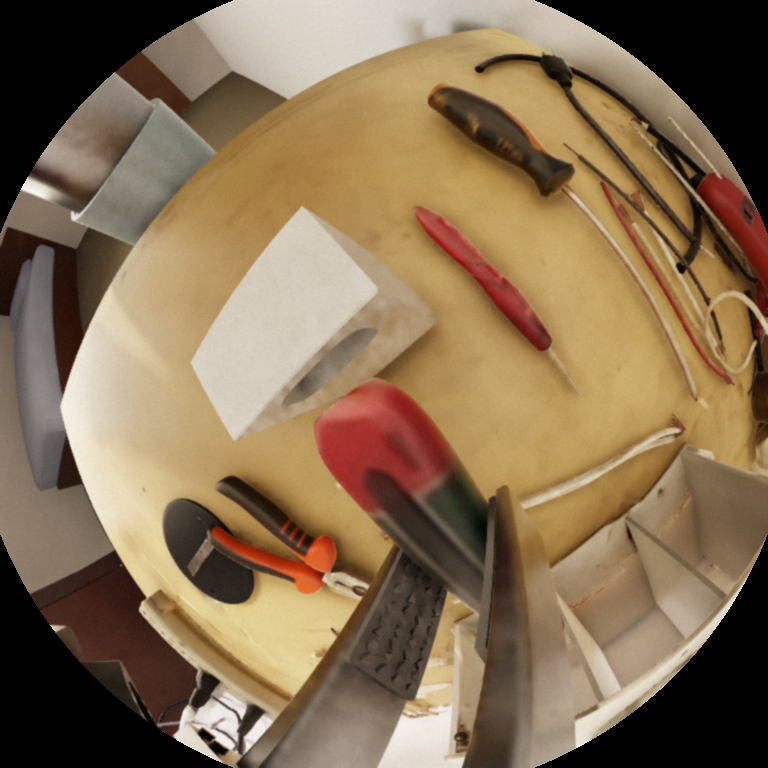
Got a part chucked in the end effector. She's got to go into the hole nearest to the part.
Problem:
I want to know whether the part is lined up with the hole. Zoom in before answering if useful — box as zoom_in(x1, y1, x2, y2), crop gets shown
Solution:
zoom_in(180, 280, 560, 660)
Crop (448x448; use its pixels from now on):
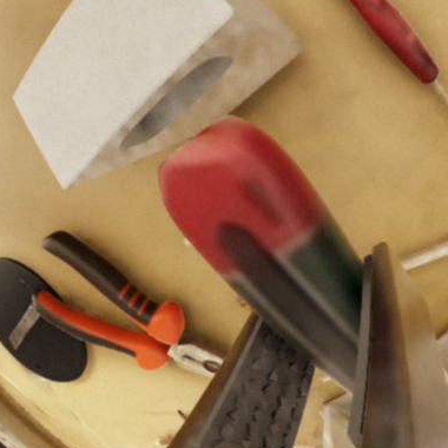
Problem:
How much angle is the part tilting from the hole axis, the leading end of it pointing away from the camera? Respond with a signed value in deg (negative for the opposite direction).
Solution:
-4.8
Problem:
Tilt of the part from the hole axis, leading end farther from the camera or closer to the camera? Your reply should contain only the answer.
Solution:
closer
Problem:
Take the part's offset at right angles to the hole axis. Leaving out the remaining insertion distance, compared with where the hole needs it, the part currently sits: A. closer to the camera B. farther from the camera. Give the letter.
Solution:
A
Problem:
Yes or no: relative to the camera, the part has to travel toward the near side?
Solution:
No
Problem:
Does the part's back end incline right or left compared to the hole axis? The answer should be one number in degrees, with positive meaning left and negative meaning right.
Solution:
-0.4
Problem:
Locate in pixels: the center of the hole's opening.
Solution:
[175, 105]
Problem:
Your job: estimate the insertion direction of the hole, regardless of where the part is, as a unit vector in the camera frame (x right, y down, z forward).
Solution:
[-0.61, -0.79, 0.09]
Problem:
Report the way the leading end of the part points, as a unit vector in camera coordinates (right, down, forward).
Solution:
[-0.61, -0.79, 0.00]
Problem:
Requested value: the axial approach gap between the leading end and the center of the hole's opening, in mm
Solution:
9.5 mm
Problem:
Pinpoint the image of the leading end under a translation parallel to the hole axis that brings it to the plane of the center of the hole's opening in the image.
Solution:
[166, 106]
